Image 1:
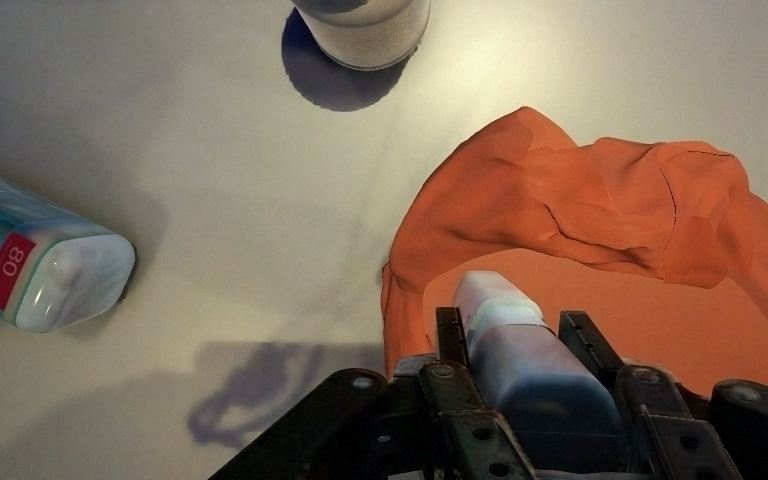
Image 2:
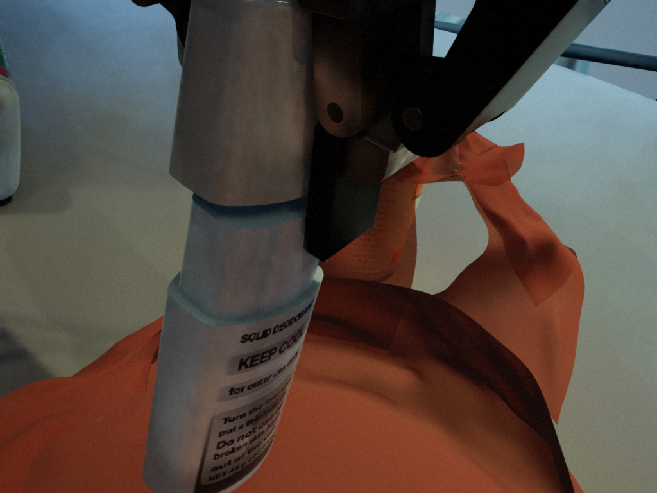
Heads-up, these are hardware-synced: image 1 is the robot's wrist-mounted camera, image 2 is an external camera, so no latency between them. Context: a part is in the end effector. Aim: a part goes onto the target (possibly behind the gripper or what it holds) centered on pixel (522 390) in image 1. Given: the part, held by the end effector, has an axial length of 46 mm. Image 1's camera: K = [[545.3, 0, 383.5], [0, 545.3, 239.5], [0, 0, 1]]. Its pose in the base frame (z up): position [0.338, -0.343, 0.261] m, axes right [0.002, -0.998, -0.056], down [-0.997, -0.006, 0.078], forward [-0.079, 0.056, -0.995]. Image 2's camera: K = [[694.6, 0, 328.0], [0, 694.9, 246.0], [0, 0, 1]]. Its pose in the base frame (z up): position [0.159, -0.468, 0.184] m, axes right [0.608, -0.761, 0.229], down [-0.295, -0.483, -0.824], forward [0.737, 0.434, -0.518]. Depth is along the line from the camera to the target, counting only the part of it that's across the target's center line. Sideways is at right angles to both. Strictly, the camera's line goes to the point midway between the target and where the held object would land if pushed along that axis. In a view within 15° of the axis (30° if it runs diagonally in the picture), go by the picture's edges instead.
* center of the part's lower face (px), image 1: (514, 402)
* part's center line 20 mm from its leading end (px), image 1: (529, 432)
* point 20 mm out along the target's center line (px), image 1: (537, 417)
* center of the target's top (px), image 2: (268, 192)
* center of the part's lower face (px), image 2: (258, 168)
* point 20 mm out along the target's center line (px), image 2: (284, 118)
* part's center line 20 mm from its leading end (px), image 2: (274, 91)
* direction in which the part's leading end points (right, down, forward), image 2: [-0.23, 0.82, 0.52]
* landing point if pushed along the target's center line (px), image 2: (254, 188)
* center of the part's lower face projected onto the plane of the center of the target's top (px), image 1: (510, 395)

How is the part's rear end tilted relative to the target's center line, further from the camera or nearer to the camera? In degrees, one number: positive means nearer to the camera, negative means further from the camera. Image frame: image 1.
0
